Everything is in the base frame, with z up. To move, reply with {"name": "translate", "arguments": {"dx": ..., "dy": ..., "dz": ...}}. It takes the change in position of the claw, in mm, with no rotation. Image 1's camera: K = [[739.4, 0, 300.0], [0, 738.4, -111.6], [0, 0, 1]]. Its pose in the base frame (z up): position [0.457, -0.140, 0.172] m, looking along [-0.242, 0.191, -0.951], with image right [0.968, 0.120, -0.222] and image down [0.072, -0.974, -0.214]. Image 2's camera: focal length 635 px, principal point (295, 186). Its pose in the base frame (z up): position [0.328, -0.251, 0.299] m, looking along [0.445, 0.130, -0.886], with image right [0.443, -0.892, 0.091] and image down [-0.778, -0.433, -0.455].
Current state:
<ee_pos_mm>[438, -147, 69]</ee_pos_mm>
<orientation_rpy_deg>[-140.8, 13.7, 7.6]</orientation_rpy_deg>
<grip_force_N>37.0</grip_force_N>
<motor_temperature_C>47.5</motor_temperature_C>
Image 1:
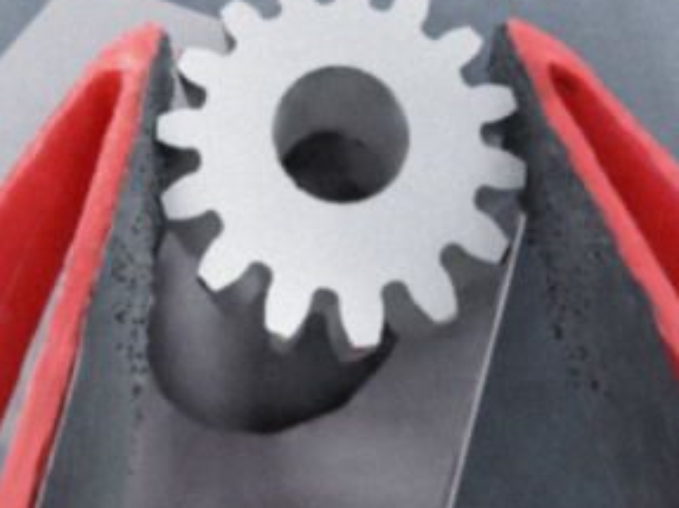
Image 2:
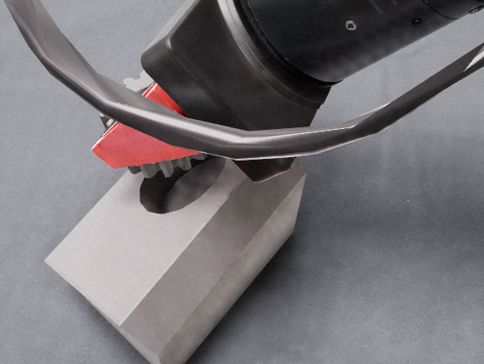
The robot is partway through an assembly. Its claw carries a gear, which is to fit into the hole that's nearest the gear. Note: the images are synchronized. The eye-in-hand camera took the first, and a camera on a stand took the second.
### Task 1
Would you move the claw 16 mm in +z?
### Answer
{"name": "translate", "arguments": {"dx": 0, "dy": 0, "dz": 16}}

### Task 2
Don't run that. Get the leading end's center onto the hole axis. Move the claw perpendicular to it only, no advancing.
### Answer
{"name": "translate", "arguments": {"dx": -9, "dy": -6, "dz": 5}}
